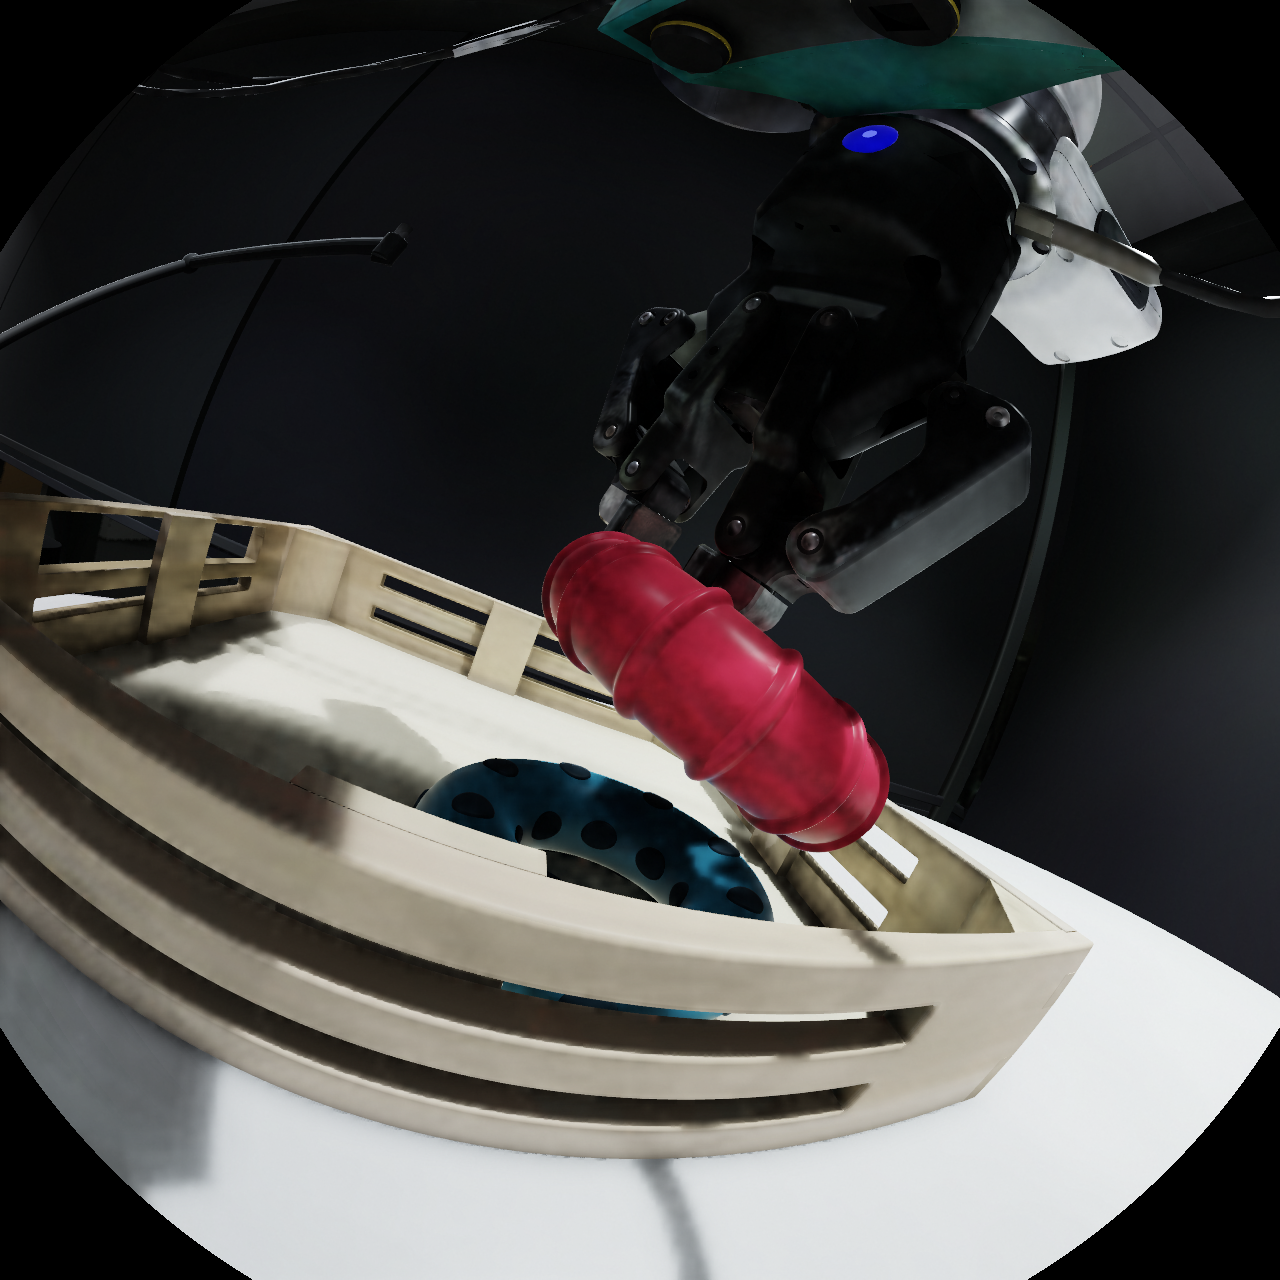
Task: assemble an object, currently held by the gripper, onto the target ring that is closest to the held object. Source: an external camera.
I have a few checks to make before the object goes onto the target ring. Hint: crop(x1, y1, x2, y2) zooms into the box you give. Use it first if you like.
crop(240, 510, 900, 1170)
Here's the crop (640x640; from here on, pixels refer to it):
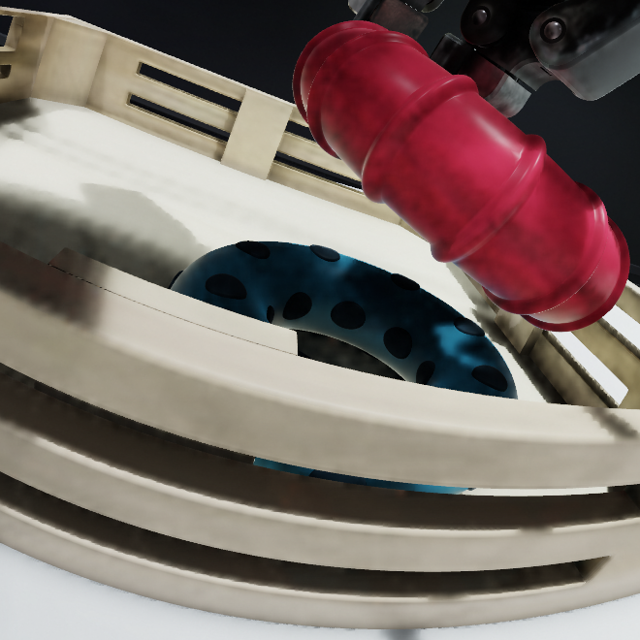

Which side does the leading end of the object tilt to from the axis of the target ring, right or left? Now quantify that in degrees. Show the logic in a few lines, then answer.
Leading end at [422, 219]
20 mm back along its center line: [475, 158]
If it were straight, that would be at [453, 144]
The difference has a component of 25.6 px right
At about 4.07 px/mm, that's 25.6 / 4.07 = 6.3 mm
Its top leans asin(6.3 / 20) = 18° that way, so its leading end points left
So: left, 18°

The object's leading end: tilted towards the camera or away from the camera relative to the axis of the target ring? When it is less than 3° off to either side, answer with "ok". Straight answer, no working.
towards

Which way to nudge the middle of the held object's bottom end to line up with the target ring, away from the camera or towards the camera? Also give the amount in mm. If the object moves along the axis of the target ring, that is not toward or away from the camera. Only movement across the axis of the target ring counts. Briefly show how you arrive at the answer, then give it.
Leading end at [422, 219], target ring at [365, 309]
Gap along the axis ≈ 26.9 mm
Pushed straight on, it lands at [381, 310]
Its miss has a component of 5.6 px away from the camera
Scale that way ≈ 1.55 px/mm
Offset = 5.6 / 1.55 = 3.6 mm
So: towards, 3.6 mm
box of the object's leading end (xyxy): [295, 112, 542, 334]
